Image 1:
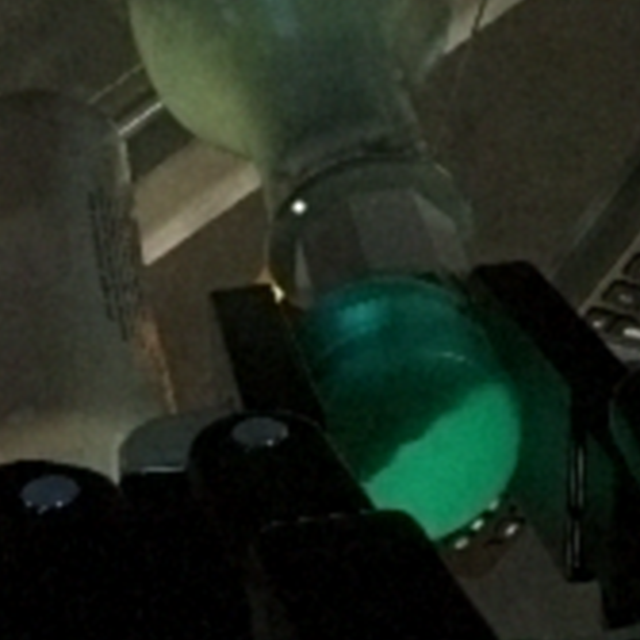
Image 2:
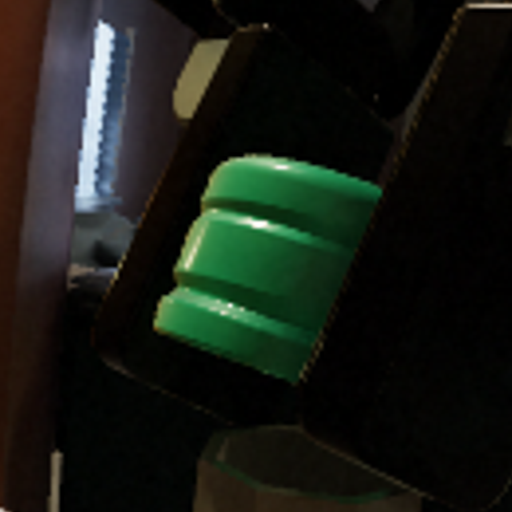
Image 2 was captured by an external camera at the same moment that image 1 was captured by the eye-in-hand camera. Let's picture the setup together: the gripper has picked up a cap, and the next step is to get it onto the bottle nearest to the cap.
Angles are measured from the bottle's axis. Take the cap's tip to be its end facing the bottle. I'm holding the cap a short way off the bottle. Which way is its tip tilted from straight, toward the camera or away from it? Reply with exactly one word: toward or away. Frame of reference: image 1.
away
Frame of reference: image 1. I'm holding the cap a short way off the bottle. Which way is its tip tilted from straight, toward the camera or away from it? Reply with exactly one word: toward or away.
away
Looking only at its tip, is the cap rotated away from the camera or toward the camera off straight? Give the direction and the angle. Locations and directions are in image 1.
Away from the camera, 18°
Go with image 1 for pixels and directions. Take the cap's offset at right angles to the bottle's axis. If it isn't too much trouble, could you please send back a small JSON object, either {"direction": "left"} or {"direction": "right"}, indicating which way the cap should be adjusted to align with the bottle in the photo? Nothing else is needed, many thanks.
{"direction": "right"}
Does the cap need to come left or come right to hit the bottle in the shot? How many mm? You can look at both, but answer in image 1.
Right, 4 mm
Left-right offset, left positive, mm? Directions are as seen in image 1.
4 mm
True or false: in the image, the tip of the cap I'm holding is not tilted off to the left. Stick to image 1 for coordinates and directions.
False
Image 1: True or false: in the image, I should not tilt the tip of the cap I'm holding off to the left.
True
